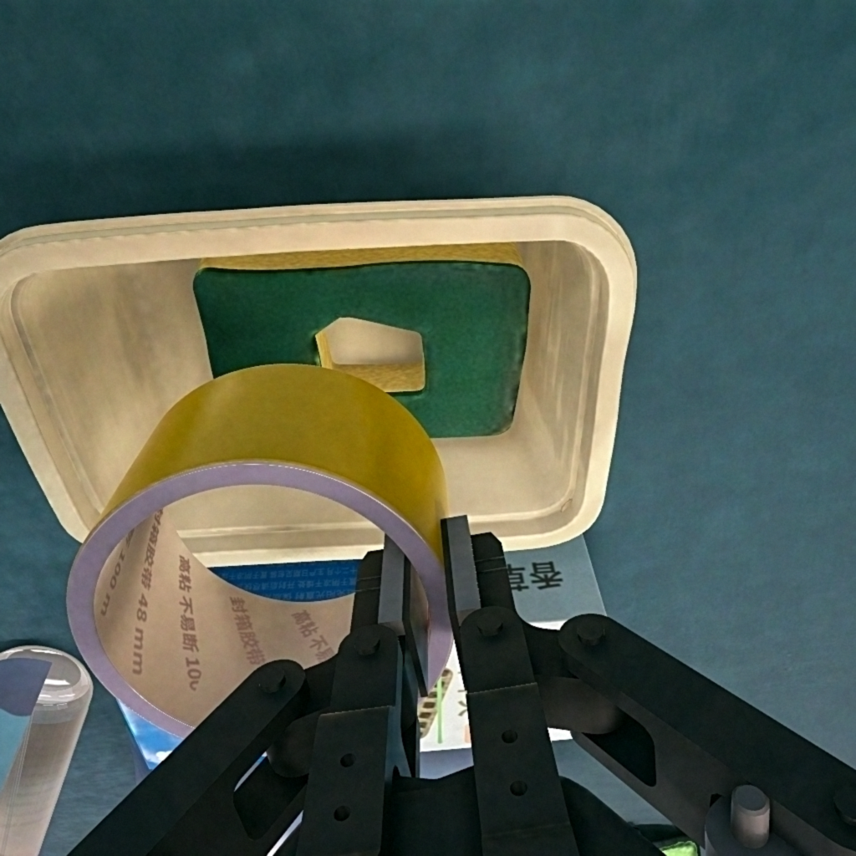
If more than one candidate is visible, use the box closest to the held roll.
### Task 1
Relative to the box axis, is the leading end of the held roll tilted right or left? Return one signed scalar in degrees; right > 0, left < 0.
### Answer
4
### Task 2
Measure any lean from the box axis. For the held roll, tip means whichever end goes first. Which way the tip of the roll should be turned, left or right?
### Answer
It should be turned to the left.
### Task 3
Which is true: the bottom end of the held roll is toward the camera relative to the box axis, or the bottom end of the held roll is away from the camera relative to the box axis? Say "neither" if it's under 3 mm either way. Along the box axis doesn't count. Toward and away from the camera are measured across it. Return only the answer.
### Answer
away
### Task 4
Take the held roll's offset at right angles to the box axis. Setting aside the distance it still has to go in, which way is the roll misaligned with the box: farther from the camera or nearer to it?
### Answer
Farther
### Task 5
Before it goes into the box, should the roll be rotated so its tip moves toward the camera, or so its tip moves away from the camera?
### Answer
It should be rotated so its tip moves toward the camera.
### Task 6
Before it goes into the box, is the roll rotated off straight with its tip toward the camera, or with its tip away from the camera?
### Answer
It's rotated with its tip away from the camera.
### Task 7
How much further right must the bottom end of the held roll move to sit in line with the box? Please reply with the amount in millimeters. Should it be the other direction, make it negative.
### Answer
4.2
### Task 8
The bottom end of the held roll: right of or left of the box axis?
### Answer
left
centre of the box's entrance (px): (322, 419)
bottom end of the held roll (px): (298, 500)
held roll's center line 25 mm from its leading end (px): (285, 553)
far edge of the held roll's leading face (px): (284, 614)
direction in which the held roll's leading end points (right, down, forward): [-0.02, -0.47, 0.88]
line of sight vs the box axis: 37°
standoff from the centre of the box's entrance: 19.5 mm
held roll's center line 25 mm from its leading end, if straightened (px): (290, 564)
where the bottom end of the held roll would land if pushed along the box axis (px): (304, 458)
